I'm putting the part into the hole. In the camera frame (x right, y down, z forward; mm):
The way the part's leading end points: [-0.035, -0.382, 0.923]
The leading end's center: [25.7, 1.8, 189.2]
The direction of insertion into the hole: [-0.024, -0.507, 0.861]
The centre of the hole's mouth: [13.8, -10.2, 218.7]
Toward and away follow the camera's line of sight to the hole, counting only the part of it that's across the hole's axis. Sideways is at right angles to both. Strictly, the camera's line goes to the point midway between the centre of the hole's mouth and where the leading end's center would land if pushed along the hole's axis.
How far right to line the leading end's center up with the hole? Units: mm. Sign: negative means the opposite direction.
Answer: -12
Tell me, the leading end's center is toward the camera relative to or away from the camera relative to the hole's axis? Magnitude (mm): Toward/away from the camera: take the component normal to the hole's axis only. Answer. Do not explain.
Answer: toward, 2 mm
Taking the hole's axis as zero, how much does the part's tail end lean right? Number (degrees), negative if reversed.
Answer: +3
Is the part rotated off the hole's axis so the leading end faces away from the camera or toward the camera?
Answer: away
